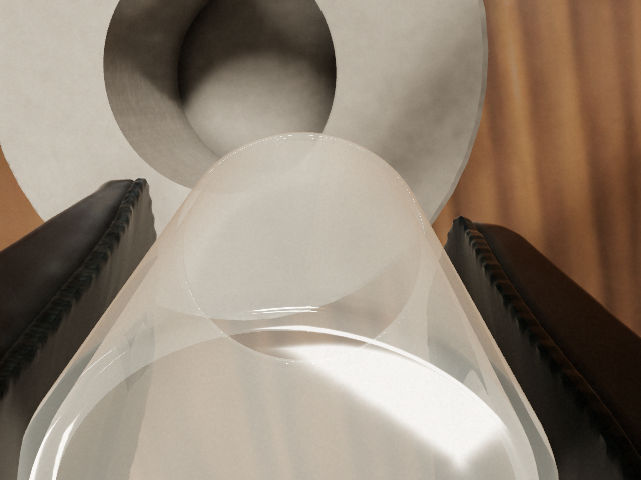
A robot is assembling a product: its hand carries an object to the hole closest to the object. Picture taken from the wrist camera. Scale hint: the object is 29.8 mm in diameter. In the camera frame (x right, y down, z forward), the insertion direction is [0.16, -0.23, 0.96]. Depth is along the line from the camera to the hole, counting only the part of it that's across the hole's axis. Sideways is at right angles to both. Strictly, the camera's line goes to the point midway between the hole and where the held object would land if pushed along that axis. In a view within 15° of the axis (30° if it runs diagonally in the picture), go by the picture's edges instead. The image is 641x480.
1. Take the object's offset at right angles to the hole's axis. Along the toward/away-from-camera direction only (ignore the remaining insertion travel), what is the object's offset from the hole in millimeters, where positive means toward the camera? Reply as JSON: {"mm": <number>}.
{"mm": 3.4}

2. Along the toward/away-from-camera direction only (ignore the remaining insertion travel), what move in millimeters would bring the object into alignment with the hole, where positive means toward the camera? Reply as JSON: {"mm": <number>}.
{"mm": -3.4}

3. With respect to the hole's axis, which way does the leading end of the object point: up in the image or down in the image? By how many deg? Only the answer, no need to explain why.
10° up

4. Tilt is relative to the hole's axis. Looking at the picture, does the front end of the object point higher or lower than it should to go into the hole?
higher

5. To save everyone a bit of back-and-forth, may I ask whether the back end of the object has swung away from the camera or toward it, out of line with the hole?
Toward

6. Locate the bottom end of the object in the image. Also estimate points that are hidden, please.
[302, 256]

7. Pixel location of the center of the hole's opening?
[216, 74]

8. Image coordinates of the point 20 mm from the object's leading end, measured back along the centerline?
[297, 342]

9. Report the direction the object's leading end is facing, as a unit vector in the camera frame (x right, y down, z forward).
[-0.01, -0.35, 0.94]

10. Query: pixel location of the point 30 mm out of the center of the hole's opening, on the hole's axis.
[92, 62]

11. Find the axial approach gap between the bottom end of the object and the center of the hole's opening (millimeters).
8.6

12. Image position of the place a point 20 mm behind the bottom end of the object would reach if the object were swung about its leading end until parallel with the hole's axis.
[259, 317]

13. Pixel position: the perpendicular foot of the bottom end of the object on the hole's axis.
[191, 71]

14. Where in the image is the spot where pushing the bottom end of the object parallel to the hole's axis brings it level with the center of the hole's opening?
[314, 239]
